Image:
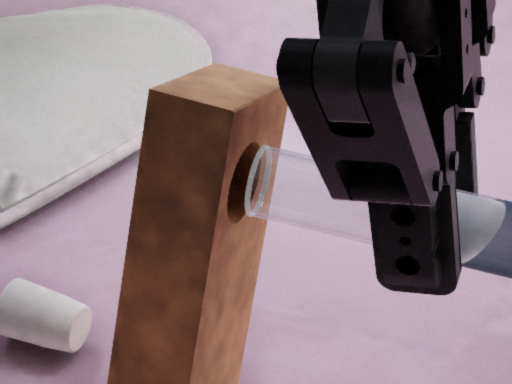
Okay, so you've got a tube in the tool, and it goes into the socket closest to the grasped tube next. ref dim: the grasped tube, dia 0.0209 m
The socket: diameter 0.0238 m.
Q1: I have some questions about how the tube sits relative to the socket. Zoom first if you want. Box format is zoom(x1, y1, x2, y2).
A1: zoom(180, 90, 370, 280)
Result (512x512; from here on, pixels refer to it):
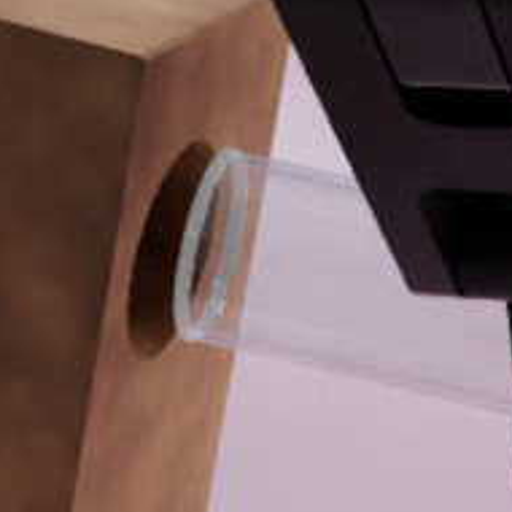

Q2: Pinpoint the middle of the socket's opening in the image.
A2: (173, 250)

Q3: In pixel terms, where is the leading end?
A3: (204, 242)

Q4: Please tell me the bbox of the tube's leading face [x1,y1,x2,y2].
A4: [172, 145, 234, 339]

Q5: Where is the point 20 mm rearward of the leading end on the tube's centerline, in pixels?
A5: (387, 285)

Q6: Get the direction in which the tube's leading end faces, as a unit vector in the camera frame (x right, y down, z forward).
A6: [-0.95, -0.22, 0.22]

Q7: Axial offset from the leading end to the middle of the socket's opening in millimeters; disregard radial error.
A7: 2.0 mm

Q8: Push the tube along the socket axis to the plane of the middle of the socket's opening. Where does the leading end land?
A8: (186, 237)

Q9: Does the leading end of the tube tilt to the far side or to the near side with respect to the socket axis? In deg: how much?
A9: 5° to the near side

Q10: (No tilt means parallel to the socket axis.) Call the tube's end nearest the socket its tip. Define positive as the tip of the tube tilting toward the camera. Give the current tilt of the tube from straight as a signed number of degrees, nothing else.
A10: 5

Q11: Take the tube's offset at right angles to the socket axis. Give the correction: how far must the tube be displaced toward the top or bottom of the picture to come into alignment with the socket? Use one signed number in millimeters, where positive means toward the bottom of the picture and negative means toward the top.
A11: +1.7 mm

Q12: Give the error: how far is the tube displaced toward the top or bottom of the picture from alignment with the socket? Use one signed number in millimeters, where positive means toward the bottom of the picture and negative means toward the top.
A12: -1.7 mm

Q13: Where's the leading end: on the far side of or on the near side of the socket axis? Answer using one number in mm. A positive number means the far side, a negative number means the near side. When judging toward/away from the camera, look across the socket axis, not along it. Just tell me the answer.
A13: 2.9

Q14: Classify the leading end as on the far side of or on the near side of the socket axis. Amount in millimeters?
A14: 2.9 mm to the far side

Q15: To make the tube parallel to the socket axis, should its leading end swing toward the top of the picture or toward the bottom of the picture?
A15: Up

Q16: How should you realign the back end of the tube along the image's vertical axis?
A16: Tilt it down
